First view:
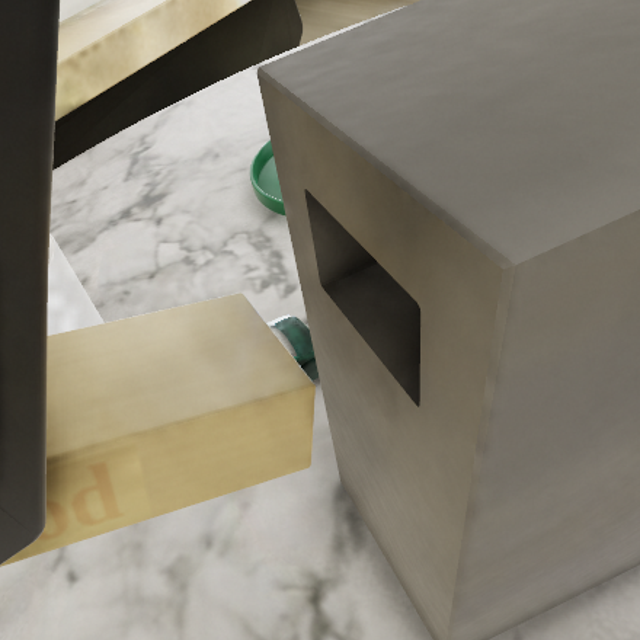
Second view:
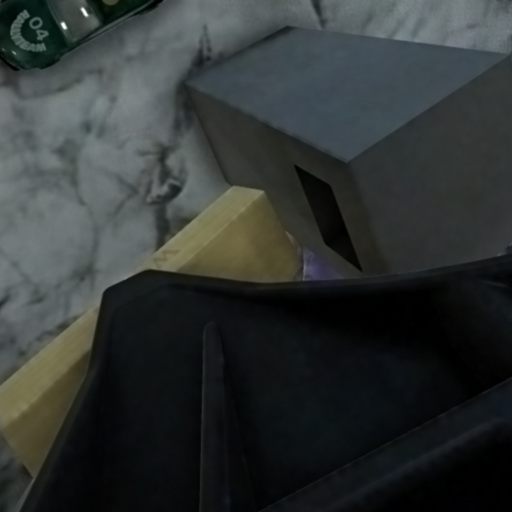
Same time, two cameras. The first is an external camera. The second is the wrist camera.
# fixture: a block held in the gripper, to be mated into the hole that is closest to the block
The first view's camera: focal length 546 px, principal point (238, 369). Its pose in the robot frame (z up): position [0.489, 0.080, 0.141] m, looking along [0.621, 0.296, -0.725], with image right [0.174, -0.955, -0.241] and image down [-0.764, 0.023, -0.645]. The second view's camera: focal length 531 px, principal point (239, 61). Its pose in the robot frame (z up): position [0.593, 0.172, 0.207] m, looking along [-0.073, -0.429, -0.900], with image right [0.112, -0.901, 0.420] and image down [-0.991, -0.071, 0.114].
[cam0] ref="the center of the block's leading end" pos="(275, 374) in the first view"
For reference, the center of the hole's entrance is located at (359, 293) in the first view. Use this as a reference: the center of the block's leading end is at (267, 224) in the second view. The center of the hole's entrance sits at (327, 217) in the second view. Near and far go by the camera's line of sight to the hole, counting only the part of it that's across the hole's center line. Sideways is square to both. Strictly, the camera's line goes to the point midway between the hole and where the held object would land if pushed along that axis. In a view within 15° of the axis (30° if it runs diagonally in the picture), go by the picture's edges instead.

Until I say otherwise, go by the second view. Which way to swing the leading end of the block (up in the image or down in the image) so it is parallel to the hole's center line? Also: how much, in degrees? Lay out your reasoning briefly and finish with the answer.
Leading end at (267, 224)
50 mm back along its center line: (121, 364)
If it were straight, that would be at (103, 334)
The difference has a component of 36.2 px down in the image
At about 4.46 px/mm, that's 36.2 / 4.46 = 8.1 mm
Its rear end leans asin(8.1 / 50) = 9° that way, so its leading end points up in the image
Final answer: down, 9°

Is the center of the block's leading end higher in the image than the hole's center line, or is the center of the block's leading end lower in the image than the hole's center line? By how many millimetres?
higher, 7.2 mm

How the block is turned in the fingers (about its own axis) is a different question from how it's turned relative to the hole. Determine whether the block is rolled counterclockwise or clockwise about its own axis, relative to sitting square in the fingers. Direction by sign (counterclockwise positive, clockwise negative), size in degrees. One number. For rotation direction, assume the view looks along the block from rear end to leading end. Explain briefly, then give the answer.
Across its leading end, its midline runs from (248, 186) to (286, 260)
Square in the fingers, that would run from (252, 187) to (282, 258)
So it's rolled about 8° counterclockwise
Final answer: 8

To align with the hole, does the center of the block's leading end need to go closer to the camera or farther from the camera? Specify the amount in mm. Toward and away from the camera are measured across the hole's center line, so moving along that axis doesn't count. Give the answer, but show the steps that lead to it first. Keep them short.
The second view: leading end at (267, 224), hole at (327, 217)
The first view: leading end at (275, 374), hole at (359, 293)
Let g be the gap along the axis, d the offset away from the second view's camera, and s the offset downward in the second view
s ≈ -7.2 mm
In the second view it looks 14.8 mm out along the axis: 0.95 g + 0.32 d + 0.01 s = 14.8
In the first view it looks 5.7 mm across the axis (down is positive): 0.99 d + 0.15 s = 5.7
Solving: g = 13.3 mm, d = 6.8 mm
Final answer: closer, 6.8 mm

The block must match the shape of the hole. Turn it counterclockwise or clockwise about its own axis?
clockwise

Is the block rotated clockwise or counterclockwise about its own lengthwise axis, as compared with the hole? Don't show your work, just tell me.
counterclockwise

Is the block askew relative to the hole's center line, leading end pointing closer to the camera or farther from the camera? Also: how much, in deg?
farther, 11°

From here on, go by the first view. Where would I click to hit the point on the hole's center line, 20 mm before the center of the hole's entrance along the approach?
(219, 355)

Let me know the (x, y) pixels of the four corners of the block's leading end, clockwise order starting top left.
(242, 290), (317, 384), (312, 468), (246, 366)

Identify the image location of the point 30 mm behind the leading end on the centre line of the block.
(64, 430)

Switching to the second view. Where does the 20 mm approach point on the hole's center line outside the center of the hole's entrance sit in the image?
(267, 258)

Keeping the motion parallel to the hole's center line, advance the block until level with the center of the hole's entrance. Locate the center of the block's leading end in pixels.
(305, 198)

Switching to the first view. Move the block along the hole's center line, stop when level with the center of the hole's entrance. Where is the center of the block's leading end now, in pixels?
(358, 336)

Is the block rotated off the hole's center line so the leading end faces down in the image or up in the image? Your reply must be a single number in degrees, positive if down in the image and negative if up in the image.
9

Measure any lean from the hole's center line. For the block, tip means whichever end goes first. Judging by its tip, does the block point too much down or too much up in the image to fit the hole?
down
